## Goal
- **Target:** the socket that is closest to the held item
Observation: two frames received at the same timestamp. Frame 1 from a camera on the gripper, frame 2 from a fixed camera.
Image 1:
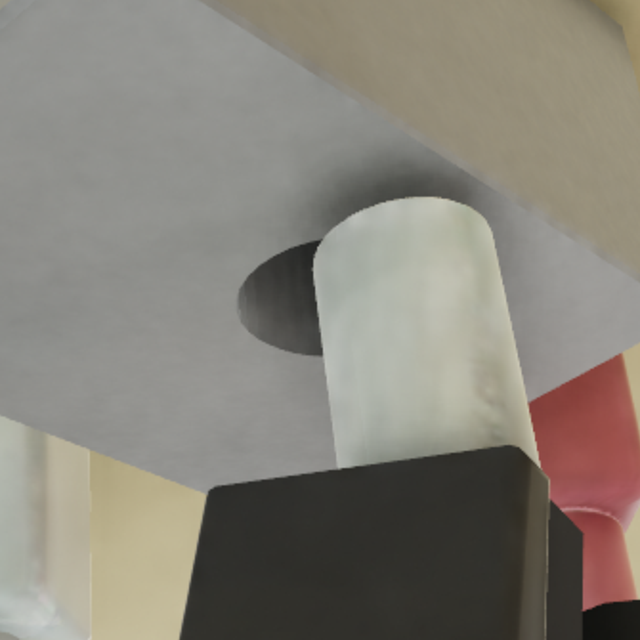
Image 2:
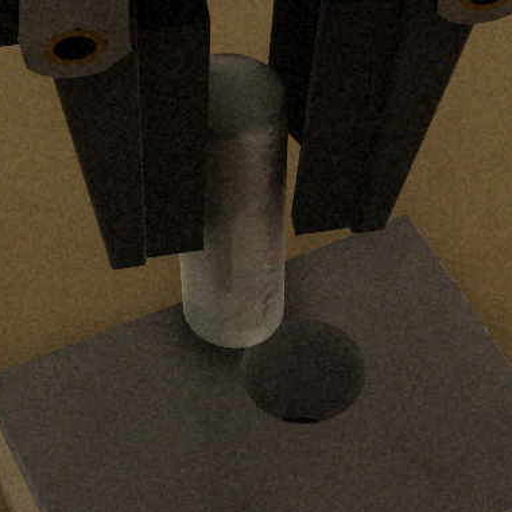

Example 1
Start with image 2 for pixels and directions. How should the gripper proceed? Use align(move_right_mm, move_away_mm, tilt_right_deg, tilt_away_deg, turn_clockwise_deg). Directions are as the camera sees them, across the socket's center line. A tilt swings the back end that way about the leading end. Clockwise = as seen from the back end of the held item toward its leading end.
align(10.6, -7.6, 0, -2, 0)
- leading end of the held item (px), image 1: [400, 240]
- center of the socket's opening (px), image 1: [340, 299]
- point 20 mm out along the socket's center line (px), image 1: [364, 499]
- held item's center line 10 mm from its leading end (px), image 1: [419, 341]
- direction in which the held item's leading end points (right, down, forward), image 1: [-0.15, -0.81, 0.56]
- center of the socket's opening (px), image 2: [303, 369]
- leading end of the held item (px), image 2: [233, 313]
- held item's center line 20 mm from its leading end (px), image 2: [234, 227]
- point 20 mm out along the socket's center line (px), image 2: [308, 291]
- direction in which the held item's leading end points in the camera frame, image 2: [-0.03, 0.55, 0.83]
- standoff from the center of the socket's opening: 3.0 mm
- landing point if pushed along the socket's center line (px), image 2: [233, 324]
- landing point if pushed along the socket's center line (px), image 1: [396, 211]
